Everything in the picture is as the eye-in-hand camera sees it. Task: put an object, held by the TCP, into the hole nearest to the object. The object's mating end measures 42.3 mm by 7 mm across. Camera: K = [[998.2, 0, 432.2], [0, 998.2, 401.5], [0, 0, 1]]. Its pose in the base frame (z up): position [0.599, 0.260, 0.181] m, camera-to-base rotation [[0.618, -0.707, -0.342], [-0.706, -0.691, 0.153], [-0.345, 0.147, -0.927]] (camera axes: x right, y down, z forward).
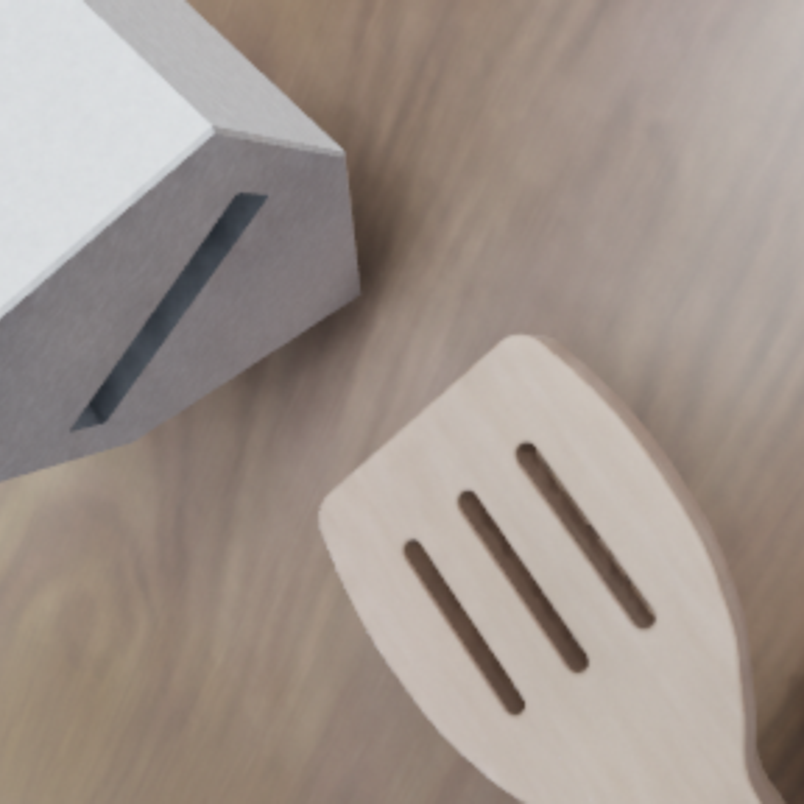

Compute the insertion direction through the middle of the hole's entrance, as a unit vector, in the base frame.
[0.00, 1.00, 0.00]
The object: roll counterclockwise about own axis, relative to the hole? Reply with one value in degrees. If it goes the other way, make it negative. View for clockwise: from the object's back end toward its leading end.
0
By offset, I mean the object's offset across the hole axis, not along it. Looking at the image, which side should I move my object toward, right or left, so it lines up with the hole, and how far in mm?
Left, 14.3 mm
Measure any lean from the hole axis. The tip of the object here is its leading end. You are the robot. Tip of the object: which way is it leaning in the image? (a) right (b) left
a
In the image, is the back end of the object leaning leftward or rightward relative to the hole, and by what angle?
Leftward, 11°
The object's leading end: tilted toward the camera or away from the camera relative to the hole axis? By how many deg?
6° away
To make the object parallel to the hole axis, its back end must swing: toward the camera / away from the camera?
Away
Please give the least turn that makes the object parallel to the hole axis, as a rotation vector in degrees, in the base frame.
[10, 0, 8]
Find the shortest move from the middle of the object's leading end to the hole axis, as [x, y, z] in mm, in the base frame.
[-16.5, 0.0, -1.7]
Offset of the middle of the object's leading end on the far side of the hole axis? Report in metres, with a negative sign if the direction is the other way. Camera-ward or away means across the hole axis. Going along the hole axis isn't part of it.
-0.0084
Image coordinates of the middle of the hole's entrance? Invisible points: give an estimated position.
(166, 317)
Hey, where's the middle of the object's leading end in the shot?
(422, 417)
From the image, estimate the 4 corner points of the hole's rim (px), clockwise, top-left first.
(237, 192), (269, 195), (105, 423), (67, 432)
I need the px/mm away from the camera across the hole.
2.9
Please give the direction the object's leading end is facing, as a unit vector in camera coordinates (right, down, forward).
[-0.55, -0.79, 0.26]
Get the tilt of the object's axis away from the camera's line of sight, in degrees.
75
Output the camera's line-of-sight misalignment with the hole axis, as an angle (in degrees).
67
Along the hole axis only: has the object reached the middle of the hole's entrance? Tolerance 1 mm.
No
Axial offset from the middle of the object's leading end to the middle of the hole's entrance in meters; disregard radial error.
0.0363 m
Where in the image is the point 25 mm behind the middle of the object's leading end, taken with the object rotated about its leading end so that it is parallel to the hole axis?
(568, 561)
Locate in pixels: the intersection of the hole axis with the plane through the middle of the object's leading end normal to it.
(349, 504)
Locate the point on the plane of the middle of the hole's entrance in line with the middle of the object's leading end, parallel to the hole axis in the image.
(225, 224)
